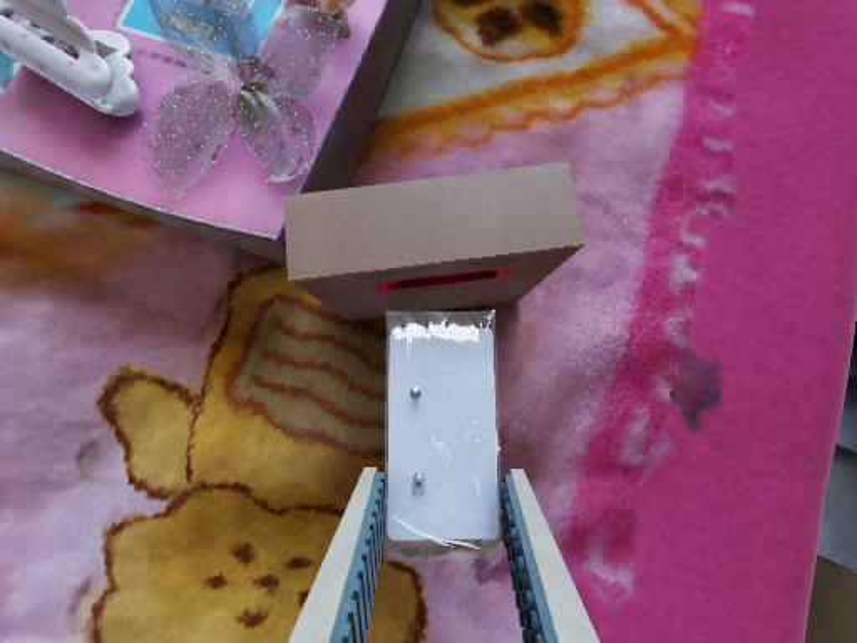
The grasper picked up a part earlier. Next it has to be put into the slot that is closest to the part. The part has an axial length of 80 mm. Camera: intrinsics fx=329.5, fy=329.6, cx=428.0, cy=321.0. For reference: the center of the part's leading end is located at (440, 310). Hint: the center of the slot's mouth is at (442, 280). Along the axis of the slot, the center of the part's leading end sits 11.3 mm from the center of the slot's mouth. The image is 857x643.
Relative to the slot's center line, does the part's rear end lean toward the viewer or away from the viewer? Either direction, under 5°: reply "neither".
neither
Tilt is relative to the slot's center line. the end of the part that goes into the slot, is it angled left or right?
right
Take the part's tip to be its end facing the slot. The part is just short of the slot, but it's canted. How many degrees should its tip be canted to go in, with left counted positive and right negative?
+7°
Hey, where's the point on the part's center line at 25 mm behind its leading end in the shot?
(441, 382)
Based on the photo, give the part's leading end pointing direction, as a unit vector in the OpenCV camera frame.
[0.00, -0.99, 0.14]
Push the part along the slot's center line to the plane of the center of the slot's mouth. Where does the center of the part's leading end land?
(436, 279)
